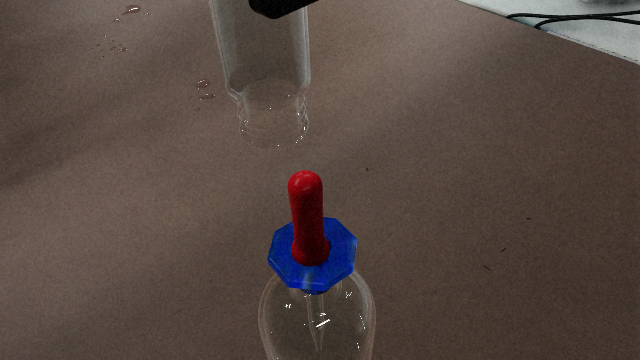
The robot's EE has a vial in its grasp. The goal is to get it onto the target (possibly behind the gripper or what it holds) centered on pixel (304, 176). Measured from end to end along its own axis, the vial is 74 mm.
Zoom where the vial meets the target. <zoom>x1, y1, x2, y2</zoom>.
<zoom>200, 10, 400, 210</zoom>
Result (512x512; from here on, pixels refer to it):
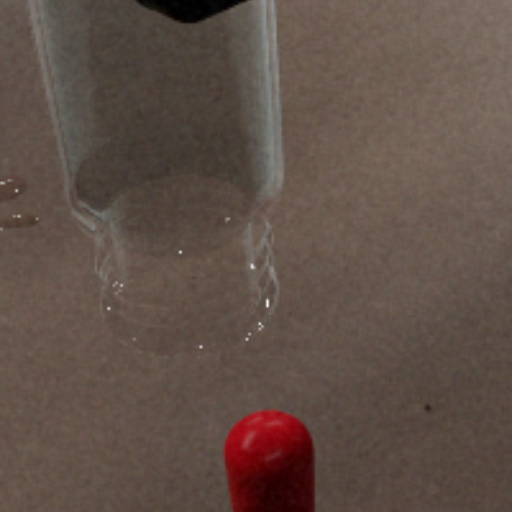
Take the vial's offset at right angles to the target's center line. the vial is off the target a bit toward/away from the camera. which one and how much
away, 7.0 mm
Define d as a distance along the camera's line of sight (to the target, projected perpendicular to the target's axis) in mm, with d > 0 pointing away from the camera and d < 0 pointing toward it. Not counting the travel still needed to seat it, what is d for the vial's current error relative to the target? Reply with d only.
7.0
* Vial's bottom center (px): x=190, y=304
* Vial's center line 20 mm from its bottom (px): x=173, y=173
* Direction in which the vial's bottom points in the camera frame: [0.04, 0.72, 0.70]
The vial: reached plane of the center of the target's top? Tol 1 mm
No
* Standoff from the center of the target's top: 16.7 mm
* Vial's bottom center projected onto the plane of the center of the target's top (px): x=202, y=397
